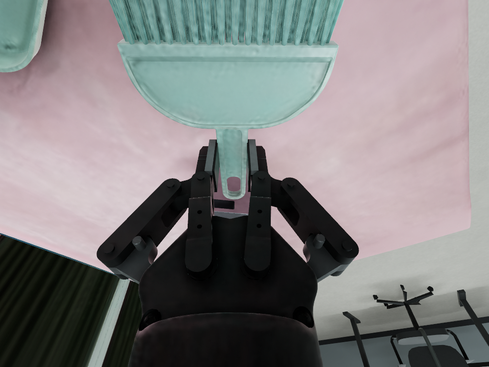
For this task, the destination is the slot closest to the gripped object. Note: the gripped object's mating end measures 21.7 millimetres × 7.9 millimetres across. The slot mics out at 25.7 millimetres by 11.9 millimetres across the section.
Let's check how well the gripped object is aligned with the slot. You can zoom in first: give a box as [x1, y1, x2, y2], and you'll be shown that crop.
[180, 140, 320, 280]
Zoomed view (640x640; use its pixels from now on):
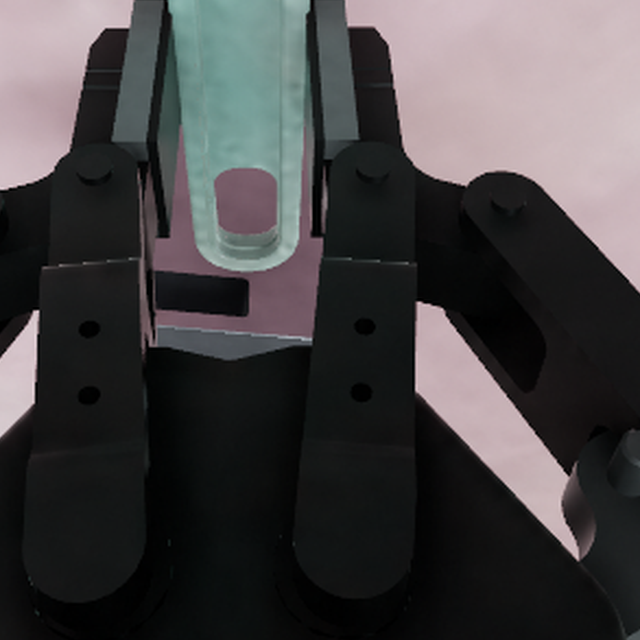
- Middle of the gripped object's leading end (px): (247, 259)
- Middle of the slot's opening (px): (195, 293)
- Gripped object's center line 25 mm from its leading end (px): (245, 176)
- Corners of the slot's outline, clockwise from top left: (144, 269), (249, 278), (248, 317), (139, 308)
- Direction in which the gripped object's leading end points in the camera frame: [-0.01, 0.69, 0.72]
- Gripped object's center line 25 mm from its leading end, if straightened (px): (264, 177)
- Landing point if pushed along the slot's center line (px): (232, 335)
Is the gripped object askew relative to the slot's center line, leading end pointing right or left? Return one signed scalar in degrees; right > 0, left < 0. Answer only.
9
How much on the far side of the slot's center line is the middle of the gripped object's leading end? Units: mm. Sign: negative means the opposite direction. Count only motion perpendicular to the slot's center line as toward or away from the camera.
-10.7
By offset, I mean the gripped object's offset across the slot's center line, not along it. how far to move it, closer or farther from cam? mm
farther, 10.7 mm
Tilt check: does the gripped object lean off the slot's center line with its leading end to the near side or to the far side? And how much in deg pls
1° to the far side
